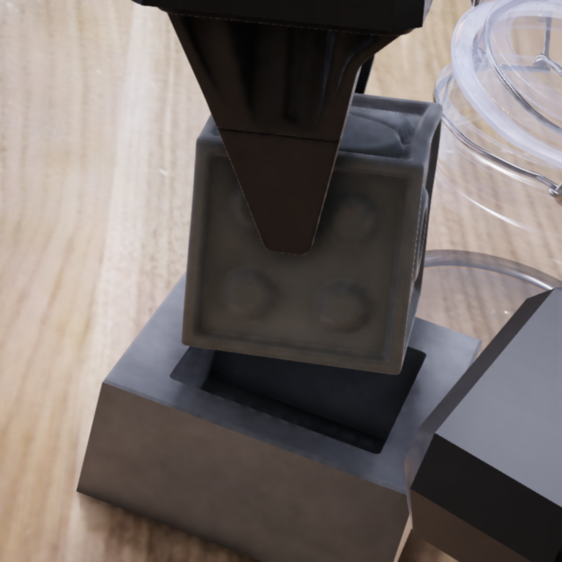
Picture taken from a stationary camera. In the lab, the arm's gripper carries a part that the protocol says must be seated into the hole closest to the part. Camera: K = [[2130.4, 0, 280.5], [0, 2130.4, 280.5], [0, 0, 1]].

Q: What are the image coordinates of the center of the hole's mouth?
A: (302, 365)

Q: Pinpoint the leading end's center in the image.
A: (304, 321)

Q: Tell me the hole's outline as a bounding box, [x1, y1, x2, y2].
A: [167, 283, 427, 455]

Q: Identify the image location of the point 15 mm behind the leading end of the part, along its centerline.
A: (310, 267)

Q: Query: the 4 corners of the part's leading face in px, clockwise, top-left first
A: (219, 270), (420, 298), (399, 377), (179, 346)

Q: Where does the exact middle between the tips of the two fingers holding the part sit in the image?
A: (302, 207)

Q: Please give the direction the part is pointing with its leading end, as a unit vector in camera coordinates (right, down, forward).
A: [-0.09, 0.93, 0.36]

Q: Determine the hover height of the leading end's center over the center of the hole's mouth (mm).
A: 12.1

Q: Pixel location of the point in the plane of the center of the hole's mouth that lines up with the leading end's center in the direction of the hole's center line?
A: (293, 360)

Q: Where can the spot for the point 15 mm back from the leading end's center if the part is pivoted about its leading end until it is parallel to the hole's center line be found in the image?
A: (319, 272)

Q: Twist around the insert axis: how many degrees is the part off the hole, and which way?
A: 6°, counterclockwise

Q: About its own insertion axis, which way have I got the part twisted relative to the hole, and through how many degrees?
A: Counterclockwise, through 6 degrees.

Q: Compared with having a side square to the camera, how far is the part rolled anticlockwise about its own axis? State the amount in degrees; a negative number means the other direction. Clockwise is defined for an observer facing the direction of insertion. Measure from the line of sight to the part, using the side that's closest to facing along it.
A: -6

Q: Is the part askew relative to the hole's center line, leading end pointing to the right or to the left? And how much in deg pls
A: 10° right

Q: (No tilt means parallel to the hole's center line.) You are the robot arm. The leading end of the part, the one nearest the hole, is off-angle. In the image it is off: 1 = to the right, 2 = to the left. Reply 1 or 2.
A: 1

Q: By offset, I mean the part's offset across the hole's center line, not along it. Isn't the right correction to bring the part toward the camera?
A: Yes

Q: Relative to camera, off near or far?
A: Far

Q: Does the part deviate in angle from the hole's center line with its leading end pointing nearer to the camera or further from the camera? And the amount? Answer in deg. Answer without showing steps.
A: 7° nearer

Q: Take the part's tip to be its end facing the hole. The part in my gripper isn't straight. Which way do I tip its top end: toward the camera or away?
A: Toward the camera.
